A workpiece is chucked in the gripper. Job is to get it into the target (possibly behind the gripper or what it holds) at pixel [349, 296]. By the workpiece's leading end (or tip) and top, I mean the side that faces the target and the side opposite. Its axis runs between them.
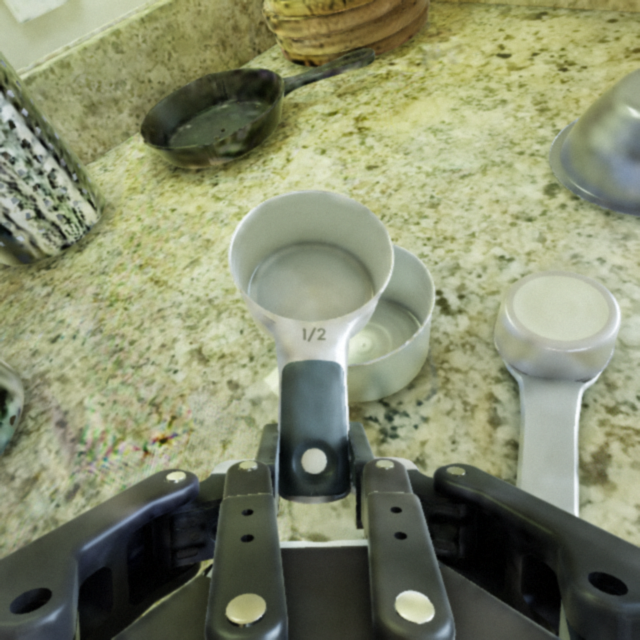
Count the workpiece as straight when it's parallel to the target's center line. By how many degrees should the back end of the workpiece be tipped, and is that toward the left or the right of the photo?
12°, toward the left.
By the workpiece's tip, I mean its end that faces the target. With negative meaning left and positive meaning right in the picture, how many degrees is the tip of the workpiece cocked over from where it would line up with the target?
-12°
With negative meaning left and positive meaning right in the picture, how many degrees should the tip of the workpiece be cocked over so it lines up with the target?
12°
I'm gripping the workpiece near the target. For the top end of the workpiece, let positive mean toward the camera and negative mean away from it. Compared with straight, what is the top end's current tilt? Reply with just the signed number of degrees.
13
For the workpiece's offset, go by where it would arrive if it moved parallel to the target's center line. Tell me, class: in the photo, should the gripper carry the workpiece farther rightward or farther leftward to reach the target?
It should carry it farther rightward.
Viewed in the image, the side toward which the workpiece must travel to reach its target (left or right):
Right
